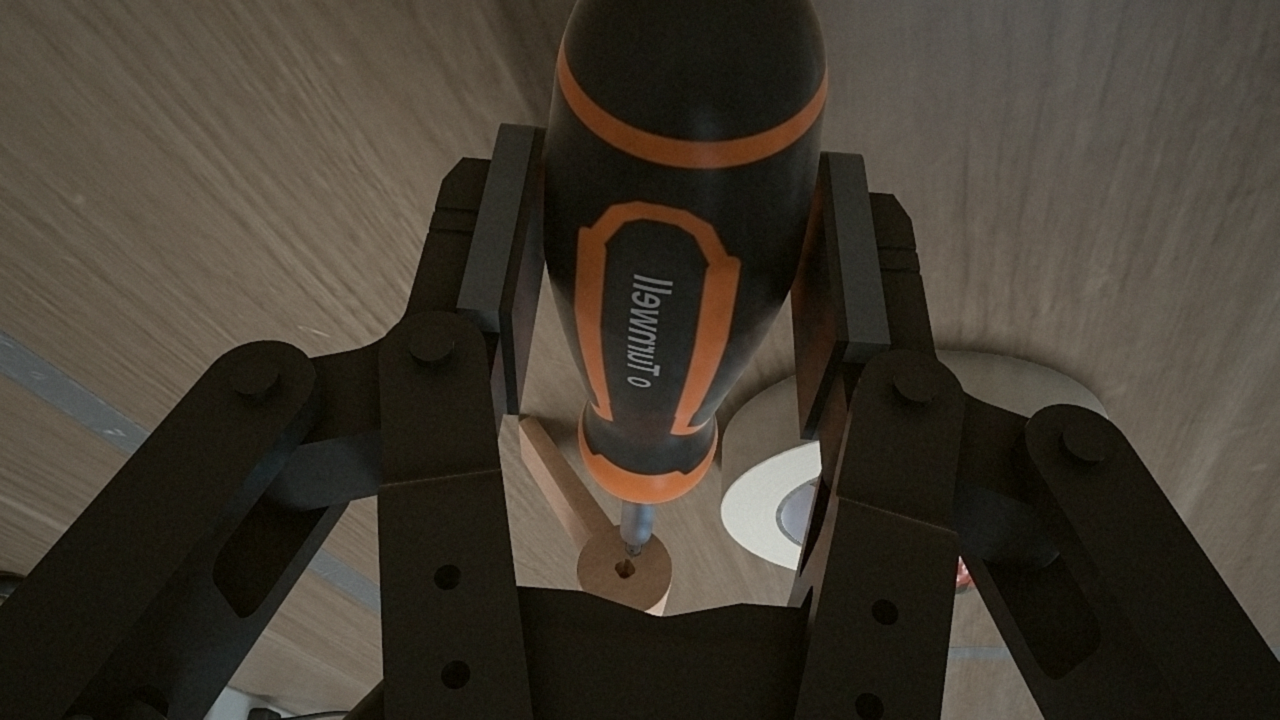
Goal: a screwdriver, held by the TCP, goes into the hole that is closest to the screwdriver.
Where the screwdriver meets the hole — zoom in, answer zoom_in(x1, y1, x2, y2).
zoom_in(580, 510, 680, 610)
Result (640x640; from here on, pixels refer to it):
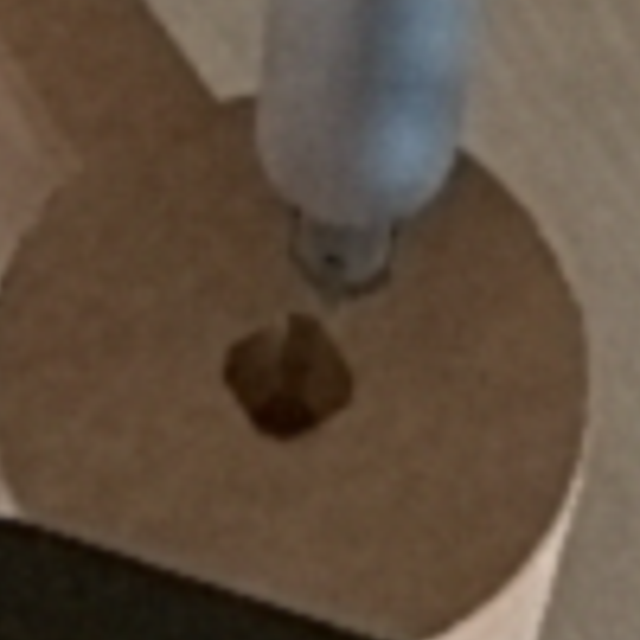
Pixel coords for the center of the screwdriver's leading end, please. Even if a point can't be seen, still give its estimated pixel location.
[337, 292]
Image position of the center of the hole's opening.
[288, 376]
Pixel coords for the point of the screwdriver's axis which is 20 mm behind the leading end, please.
[358, 128]
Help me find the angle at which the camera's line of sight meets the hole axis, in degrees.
19.8°
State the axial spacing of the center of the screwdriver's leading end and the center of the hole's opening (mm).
7 mm
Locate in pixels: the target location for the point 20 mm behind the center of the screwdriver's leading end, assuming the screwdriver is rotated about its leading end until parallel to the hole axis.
[365, 120]
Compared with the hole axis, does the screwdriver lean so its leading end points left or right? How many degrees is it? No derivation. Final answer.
right, 0.6°
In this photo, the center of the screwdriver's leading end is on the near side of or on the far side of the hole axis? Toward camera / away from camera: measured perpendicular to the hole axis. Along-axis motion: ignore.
far side
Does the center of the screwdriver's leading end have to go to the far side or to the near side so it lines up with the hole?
near side
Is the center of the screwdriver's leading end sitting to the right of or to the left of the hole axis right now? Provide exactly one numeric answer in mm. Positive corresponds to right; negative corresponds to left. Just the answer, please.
2
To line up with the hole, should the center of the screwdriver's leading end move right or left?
left
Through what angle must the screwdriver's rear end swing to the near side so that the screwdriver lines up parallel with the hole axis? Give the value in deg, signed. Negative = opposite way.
-1.1
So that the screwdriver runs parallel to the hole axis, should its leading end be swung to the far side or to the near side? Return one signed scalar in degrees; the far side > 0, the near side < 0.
-1.1
